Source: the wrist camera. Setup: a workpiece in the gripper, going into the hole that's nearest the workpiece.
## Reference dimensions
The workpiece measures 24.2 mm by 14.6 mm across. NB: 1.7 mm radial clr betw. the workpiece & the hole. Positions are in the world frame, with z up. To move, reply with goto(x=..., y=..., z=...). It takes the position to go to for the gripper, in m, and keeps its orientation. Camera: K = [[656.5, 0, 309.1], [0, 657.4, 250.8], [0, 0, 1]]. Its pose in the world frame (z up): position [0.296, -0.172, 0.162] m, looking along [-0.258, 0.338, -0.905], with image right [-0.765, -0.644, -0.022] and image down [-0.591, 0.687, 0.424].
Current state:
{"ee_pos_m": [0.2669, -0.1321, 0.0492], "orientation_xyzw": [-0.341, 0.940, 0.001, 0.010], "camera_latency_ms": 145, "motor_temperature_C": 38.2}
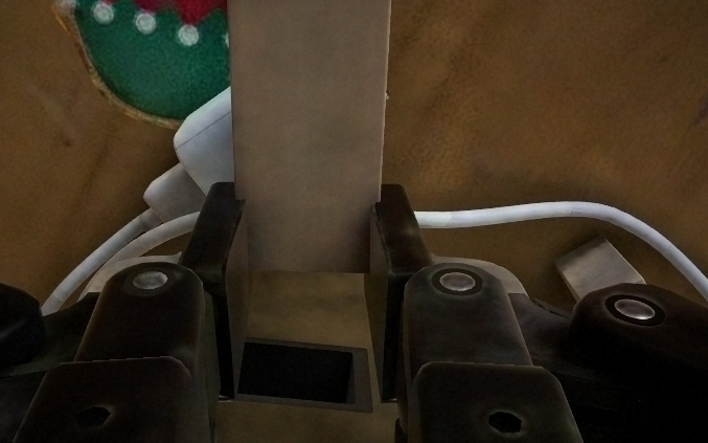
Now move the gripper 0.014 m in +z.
goto(x=0.2669, y=-0.1321, z=0.0632)
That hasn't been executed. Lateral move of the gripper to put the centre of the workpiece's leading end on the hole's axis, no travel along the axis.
goto(x=0.2683, y=-0.1311, z=0.0467)
